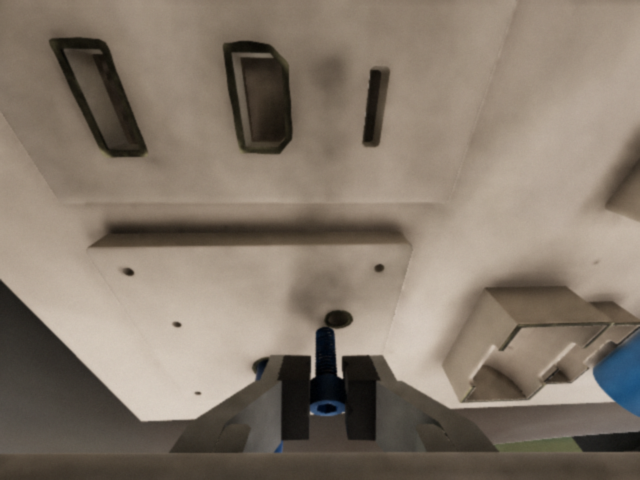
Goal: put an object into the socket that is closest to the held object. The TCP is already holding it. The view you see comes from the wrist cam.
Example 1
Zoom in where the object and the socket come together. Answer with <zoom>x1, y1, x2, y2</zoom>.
<zoom>250, 310, 380, 440</zoom>
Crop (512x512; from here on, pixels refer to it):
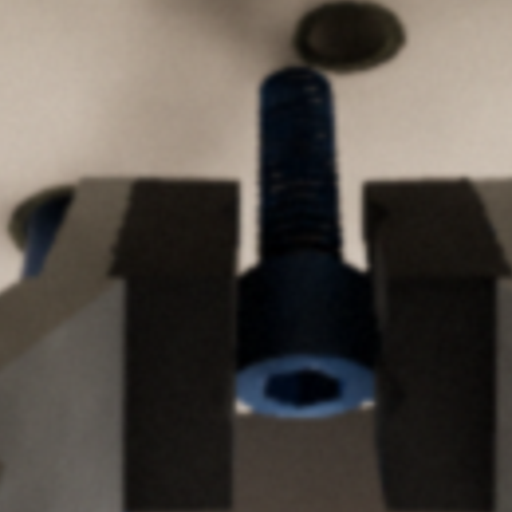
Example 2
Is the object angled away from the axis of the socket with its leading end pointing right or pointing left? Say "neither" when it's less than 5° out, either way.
neither
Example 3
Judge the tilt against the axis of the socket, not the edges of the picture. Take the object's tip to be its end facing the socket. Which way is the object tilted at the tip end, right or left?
Right
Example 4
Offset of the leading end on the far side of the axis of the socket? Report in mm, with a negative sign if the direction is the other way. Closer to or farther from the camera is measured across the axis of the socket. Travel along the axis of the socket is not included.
3.6
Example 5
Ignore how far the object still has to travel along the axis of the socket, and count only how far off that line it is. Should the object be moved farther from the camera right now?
No
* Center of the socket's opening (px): (348, 38)
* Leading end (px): (295, 89)
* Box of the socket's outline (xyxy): [307, 11, 387, 64]
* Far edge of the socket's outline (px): (350, 64)
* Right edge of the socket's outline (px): (388, 34)
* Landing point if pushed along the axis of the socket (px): (294, 64)
